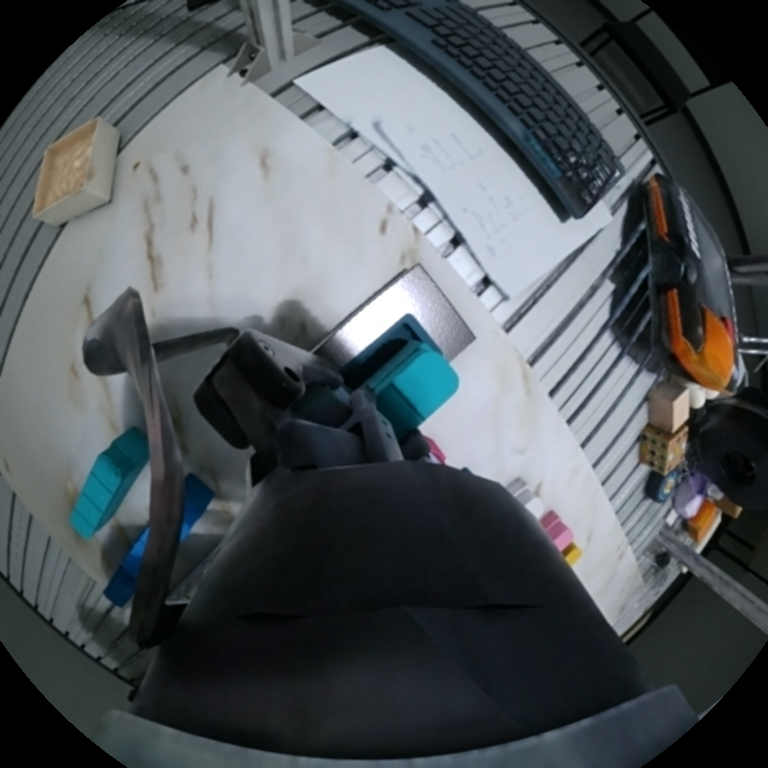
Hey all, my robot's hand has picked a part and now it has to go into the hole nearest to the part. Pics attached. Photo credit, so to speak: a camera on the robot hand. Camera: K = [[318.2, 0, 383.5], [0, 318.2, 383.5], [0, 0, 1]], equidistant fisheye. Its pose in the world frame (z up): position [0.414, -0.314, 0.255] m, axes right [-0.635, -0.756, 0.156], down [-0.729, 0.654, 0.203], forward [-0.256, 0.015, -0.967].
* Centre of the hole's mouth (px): (385, 370)
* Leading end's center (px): (394, 385)
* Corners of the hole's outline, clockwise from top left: (332, 383), (405, 320), (435, 358), (365, 419)
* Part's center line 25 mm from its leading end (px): (399, 391)
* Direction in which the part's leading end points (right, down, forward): [-0.10, -0.16, 0.98]
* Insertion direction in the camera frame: [-0.16, -0.20, 0.97]
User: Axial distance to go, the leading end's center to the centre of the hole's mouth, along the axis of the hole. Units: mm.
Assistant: Unclear from nearly end-on: roughly 0 to 24 mm. A look from the side would help.
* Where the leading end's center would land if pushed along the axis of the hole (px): (393, 384)
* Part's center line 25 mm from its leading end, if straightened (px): (402, 393)
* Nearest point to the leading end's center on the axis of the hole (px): (386, 371)
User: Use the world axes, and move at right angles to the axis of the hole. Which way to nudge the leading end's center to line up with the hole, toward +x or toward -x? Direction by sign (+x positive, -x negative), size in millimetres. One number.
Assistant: 11.8
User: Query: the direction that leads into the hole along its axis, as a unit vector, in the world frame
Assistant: [0.00, 0.00, -1.00]
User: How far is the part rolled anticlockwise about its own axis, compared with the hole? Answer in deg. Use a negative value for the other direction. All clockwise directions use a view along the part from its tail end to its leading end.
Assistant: 2
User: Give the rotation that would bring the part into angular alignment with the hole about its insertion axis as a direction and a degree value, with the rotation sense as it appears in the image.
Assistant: clockwise 2 deg
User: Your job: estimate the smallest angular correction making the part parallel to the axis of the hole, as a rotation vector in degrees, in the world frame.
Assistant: [1, -4, 0]
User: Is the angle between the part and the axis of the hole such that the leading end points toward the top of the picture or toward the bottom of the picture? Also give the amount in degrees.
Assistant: 3° down
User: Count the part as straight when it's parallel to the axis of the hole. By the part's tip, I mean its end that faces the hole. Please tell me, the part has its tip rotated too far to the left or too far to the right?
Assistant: Too far to the right.
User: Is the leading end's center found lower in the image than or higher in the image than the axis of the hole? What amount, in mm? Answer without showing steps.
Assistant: 10.2 mm lower
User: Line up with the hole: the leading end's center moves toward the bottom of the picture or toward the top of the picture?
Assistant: Up
